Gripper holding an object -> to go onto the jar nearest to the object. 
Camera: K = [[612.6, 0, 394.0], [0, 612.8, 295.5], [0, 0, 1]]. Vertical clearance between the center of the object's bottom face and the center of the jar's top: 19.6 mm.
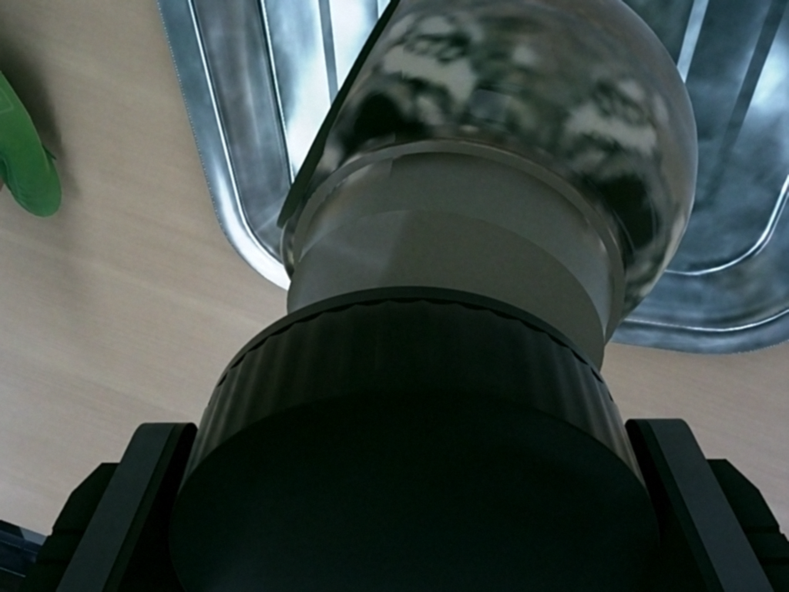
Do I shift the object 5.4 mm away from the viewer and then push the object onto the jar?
Not yet. That move goes the wrong way. Tilt the object's tail end 11° to the left and 11° away from the viewer, pivoting on its leading end. Move the object 5.4 mm toward the viewer. Then push it straight on.

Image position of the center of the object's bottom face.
(410, 456)

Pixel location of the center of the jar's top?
(436, 343)

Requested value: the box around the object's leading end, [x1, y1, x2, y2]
[206, 286, 617, 575]

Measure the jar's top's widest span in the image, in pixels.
324 px

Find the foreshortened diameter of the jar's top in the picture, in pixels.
223 px

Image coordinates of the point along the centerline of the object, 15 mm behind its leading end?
(410, 540)

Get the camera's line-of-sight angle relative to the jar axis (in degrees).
47°

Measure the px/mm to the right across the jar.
5.8

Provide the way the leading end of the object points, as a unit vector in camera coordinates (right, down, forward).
[0.02, -0.54, 0.84]

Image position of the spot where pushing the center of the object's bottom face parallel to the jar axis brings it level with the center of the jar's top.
(433, 363)

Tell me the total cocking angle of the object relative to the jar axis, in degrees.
16°
